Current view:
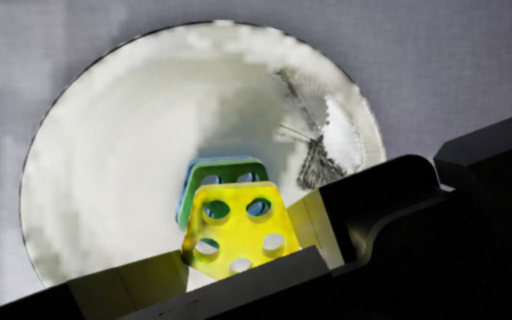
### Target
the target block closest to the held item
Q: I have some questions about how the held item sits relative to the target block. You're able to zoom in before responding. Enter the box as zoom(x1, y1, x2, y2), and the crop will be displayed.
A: zoom(130, 120, 310, 300)
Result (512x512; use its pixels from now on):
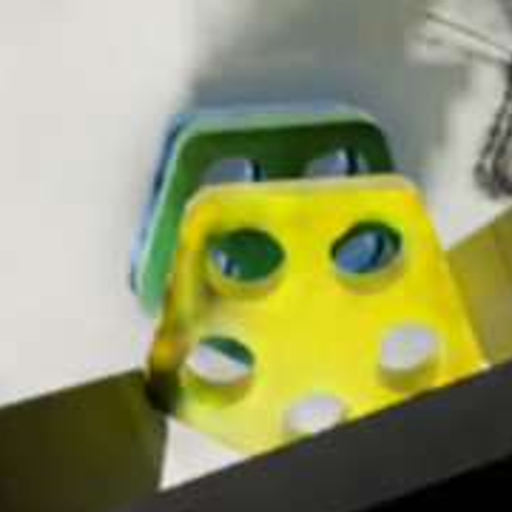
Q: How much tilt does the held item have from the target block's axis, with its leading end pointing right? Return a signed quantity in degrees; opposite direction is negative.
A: 8
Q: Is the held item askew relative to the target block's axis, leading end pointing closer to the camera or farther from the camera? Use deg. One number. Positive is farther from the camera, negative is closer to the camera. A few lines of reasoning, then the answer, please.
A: Leading end at (310,314)
10 mm back along its center line: (313,342)
If it were straight, that would be at (324,345)
The difference has a component of 6.6 px closer to the camera
At about 5.51 px/mm, that's 6.6 / 5.51 = 1.2 mm
Its rear end leans asin(1.2 / 10) = 7° that way, so its leading end points farther from the camera
Answer: 7
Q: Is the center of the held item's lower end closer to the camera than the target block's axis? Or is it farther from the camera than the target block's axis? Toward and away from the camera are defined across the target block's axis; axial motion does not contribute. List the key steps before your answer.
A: Leading end at (310,314), target block at (286,249)
Gap along the axis ≈ 18.3 mm
Pushed straight on, it lands at (290,264)
Its miss has a component of 16.1 px farther from the camera
Scale that way ≈ 4.88 px/mm
Offset = 16.1 / 4.88 = 3.3 mm
Answer: Farther
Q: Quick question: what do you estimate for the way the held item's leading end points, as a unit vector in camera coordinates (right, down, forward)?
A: [-0.09, -0.24, 0.97]
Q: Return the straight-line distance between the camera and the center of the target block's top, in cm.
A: 17.4 cm
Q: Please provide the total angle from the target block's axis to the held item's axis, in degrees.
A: 10
